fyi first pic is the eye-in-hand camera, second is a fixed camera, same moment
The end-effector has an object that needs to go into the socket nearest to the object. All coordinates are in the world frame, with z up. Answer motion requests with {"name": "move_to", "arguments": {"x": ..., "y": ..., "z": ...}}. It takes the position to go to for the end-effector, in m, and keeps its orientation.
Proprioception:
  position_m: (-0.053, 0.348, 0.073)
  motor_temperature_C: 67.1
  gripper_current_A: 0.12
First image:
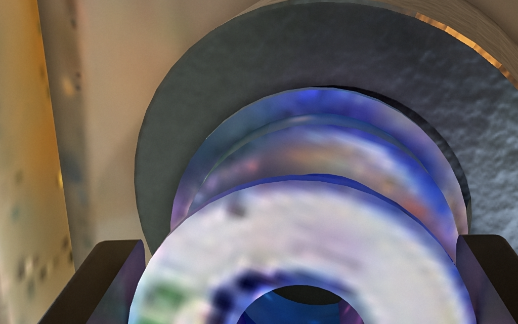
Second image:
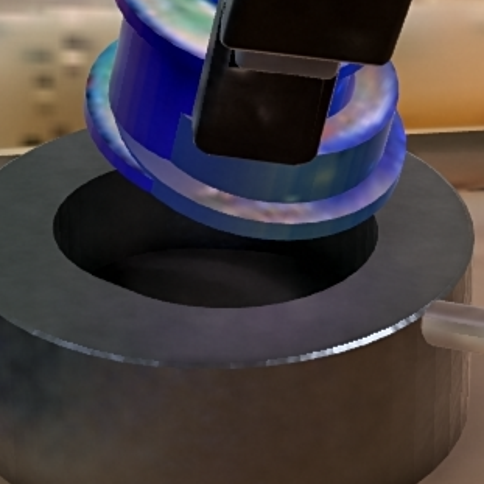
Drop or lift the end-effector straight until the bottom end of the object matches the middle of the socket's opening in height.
{"name": "move_to", "arguments": {"x": -0.053, "y": 0.348, "z": 0.054}}
